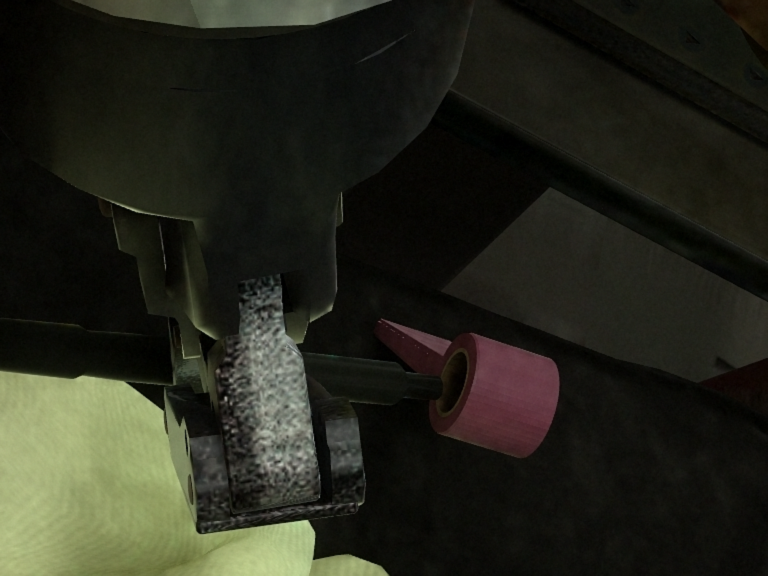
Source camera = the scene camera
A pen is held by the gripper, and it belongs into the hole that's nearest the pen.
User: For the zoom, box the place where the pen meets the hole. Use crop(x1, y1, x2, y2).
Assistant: crop(290, 250, 500, 460)
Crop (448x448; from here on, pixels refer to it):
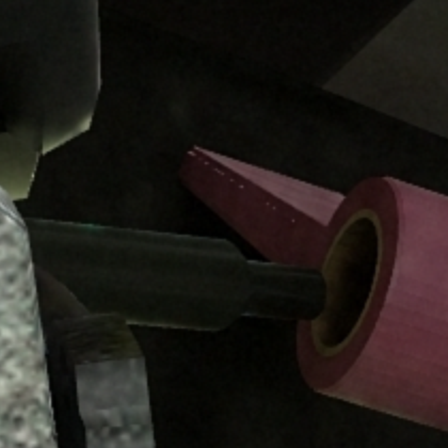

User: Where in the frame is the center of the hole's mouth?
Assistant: (346, 282)

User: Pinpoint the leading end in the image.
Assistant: (309, 294)

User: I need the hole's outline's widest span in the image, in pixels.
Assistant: 136 px

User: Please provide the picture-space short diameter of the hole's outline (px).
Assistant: 50 px

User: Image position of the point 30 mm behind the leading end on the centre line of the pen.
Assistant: (92, 272)

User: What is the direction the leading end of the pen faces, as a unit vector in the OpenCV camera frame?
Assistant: [0.78, 0.11, 0.61]

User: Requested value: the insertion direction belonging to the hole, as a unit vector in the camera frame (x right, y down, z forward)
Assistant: [0.90, 0.30, 0.31]

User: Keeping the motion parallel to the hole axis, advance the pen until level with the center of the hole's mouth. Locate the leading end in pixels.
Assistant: (329, 300)

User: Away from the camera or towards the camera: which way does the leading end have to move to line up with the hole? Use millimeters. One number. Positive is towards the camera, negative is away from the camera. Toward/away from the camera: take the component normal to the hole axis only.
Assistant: +3.2

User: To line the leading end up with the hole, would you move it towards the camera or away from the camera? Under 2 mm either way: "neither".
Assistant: towards

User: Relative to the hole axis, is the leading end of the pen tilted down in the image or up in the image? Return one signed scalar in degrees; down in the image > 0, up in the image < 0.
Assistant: -9

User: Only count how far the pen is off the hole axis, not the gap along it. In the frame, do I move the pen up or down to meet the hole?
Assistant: up

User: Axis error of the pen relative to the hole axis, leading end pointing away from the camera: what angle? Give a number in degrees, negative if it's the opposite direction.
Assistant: +19
